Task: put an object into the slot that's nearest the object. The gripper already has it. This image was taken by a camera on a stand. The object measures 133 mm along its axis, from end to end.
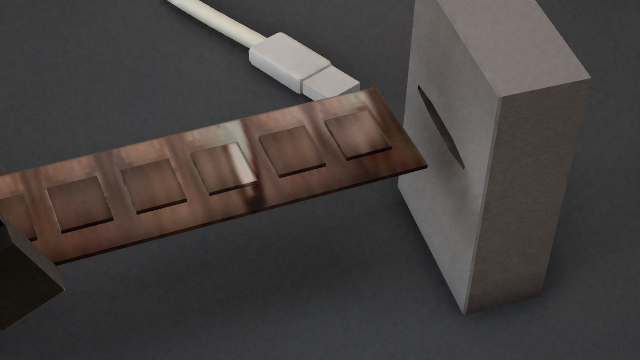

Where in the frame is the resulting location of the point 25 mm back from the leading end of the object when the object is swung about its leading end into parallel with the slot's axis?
[296, 148]
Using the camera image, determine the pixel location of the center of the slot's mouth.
[440, 126]
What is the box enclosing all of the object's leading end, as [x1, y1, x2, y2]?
[375, 85, 428, 168]
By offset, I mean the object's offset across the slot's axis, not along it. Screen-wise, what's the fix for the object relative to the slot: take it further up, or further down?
Take it further down on the screen.
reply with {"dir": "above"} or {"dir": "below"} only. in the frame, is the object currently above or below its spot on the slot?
{"dir": "above"}
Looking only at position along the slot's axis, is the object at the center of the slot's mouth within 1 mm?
no
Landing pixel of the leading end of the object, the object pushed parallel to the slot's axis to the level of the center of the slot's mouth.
[441, 117]
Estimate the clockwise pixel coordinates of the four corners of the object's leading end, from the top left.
[376, 85], [428, 164], [427, 168], [375, 90]
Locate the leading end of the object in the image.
[401, 125]
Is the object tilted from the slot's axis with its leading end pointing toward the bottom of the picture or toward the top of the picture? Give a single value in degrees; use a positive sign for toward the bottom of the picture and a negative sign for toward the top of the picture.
-2
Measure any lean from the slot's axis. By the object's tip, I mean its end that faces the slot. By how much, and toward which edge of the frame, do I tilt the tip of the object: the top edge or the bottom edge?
2° toward the bottom edge
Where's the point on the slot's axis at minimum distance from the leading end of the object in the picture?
[400, 134]
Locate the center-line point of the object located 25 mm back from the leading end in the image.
[299, 151]
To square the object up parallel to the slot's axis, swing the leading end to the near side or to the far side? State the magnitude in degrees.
4° to the near side
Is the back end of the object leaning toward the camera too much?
Yes
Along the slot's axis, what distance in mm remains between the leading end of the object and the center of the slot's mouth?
9.8 mm
